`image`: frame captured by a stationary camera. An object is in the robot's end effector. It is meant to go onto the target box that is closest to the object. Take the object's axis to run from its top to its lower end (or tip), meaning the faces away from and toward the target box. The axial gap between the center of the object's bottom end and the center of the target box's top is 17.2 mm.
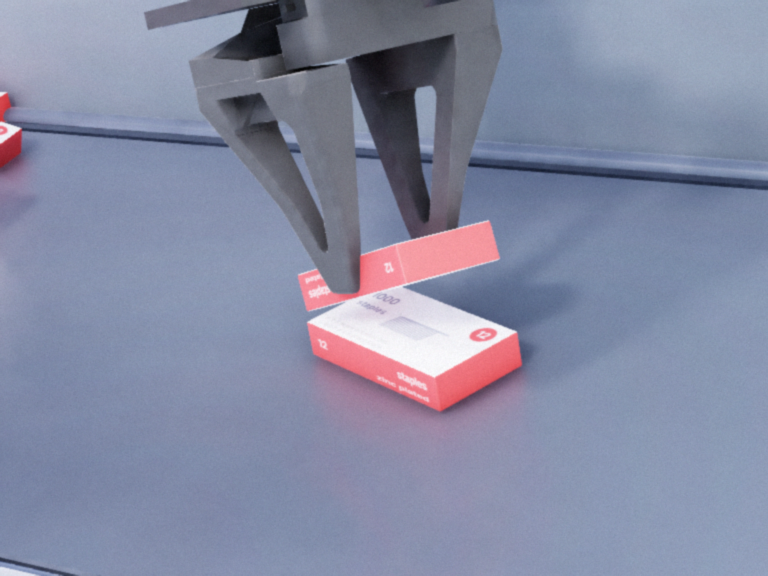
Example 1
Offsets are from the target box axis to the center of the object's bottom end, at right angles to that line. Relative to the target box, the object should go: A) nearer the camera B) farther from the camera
B
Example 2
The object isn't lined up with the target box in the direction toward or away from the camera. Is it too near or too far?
Too near
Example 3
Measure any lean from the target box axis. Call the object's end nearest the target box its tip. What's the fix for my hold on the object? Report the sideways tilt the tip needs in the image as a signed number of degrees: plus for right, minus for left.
-5°
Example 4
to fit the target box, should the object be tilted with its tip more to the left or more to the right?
left
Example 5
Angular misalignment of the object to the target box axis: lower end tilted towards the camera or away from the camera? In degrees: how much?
Towards, 26°
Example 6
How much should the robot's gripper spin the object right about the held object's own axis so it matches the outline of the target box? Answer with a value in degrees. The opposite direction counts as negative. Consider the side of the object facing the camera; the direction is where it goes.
4
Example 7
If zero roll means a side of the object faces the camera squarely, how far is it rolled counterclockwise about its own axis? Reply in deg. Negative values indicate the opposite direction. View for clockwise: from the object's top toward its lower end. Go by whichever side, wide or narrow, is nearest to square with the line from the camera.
31
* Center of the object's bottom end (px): (400, 286)
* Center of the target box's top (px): (409, 326)
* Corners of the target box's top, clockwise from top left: (304, 320), (387, 278), (519, 331), (434, 378)
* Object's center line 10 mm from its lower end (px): (392, 256)
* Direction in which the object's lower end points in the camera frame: [0.26, 0.97, -0.01]
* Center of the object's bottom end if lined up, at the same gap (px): (401, 280)
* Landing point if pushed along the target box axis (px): (408, 332)
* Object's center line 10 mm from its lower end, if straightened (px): (396, 259)
